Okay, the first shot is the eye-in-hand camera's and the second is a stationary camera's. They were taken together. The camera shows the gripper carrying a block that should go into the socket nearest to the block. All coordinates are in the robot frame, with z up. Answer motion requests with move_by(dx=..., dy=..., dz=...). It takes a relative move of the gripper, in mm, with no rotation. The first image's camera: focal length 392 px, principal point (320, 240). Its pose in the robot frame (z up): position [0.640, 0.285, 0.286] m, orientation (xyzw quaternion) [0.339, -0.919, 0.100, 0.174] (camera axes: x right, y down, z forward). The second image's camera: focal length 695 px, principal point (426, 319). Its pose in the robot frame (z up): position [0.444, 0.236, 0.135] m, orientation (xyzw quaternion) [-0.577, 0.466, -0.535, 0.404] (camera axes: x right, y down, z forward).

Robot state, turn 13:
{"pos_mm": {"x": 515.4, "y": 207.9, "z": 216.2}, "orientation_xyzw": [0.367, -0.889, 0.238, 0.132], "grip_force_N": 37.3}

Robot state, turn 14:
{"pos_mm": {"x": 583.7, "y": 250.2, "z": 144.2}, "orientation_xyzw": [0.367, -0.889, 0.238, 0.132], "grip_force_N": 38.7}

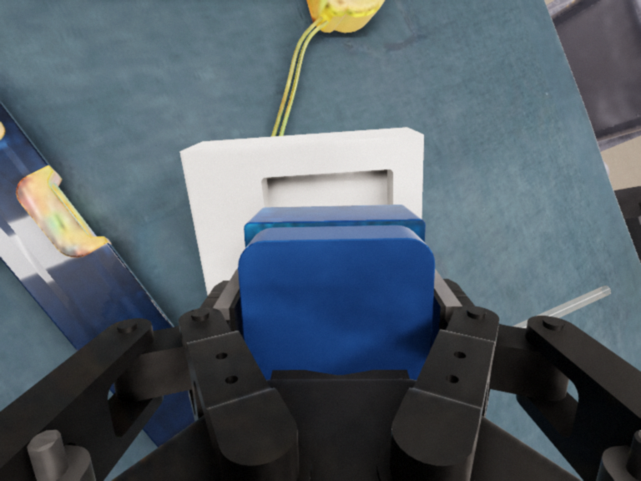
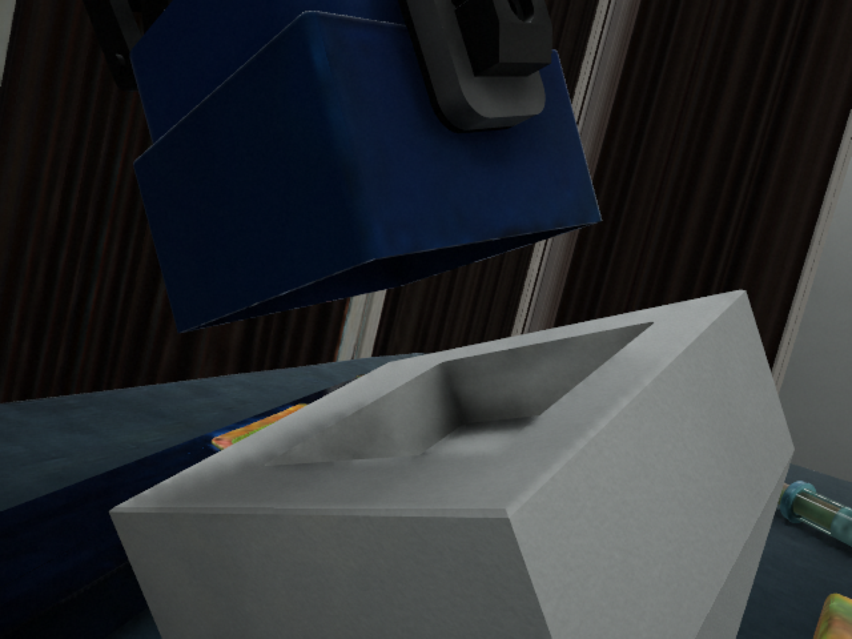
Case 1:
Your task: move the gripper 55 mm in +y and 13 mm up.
move_by(dx=0.0, dy=55.0, dz=13.0)

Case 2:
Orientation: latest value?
[0.367, -0.889, 0.238, 0.132]
